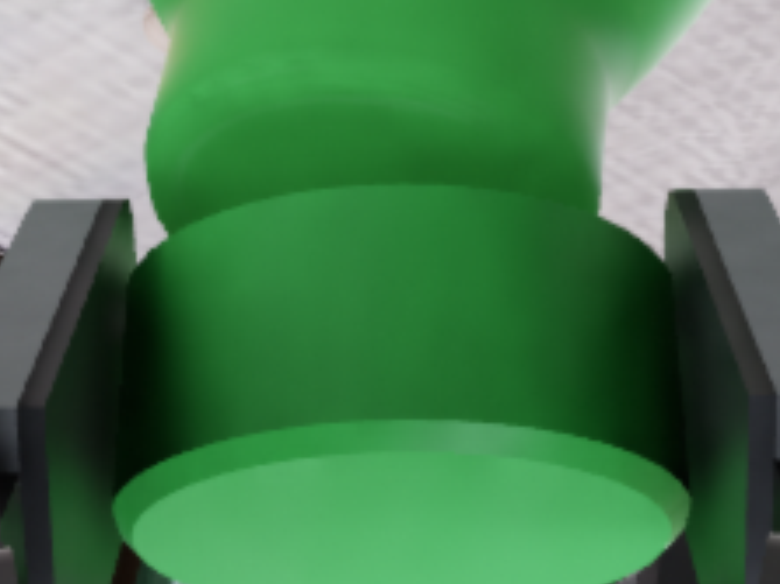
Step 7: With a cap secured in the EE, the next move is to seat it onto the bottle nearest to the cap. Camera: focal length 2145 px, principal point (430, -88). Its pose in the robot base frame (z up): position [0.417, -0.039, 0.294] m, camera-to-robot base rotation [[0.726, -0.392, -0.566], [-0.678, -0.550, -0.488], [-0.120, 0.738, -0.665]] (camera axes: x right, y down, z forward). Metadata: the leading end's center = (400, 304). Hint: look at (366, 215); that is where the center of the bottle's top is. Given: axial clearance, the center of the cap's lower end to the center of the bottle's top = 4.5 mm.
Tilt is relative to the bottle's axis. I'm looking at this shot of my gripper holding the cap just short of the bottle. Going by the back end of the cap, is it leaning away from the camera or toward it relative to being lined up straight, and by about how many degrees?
Away from the camera, 8°

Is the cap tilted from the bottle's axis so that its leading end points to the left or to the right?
Left

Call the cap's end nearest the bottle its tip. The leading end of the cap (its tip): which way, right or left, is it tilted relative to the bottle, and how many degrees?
Left, 8°

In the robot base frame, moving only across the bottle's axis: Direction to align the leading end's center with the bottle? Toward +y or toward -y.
+y

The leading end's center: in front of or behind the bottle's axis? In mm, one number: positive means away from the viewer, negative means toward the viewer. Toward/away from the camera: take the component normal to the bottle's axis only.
4

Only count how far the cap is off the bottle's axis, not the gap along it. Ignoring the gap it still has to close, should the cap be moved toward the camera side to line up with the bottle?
Yes

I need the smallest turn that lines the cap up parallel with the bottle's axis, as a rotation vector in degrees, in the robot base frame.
[-12, 0, 0]

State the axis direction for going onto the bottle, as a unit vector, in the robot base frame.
[0.00, 0.00, -1.00]
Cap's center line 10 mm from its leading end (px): (401, 436)
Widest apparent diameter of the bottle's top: 452 px
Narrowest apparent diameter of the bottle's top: 252 px
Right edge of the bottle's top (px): (590, 251)
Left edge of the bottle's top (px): (141, 179)
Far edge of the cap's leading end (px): (377, 401)
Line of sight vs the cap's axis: 67 degrees
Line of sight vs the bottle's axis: 57 degrees
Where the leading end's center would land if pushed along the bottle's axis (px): (408, 253)
